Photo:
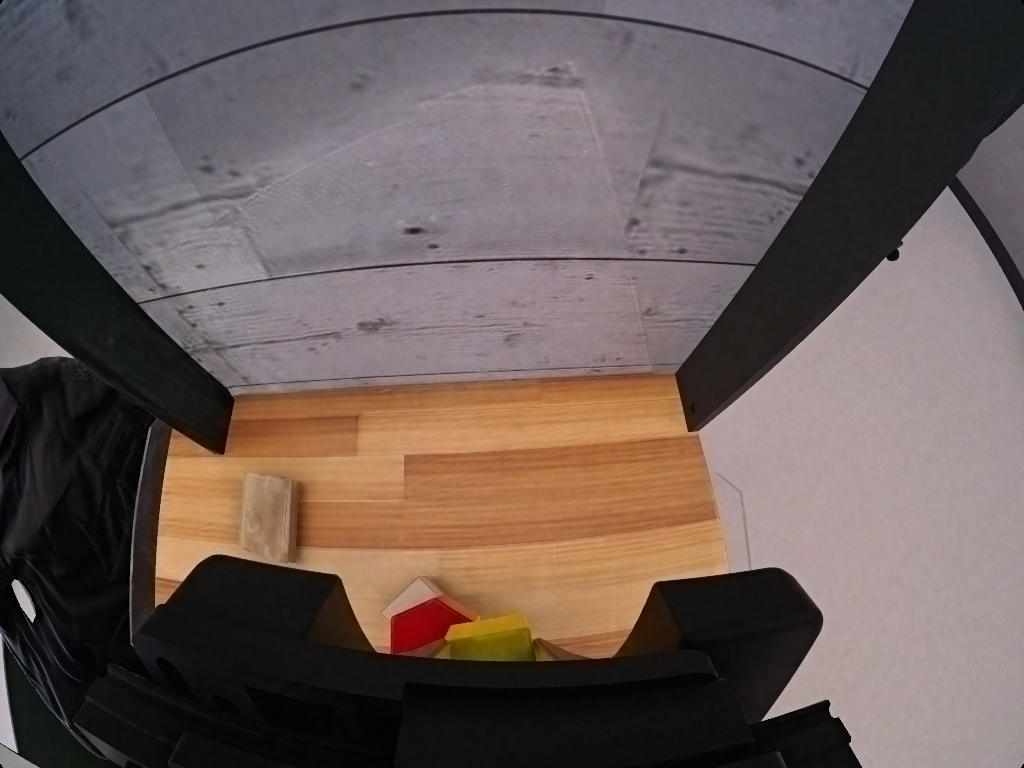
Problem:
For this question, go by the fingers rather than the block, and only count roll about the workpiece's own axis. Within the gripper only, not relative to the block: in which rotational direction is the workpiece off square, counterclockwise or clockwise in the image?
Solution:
Counterclockwise
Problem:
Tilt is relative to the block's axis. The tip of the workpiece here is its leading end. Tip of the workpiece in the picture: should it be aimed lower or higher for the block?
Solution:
lower
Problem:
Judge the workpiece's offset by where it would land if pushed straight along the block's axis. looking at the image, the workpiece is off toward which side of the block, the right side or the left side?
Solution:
the right side
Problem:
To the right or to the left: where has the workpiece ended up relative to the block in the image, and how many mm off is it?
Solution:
To the right, 26 mm
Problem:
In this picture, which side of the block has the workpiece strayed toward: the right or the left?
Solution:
It has strayed toward the right.
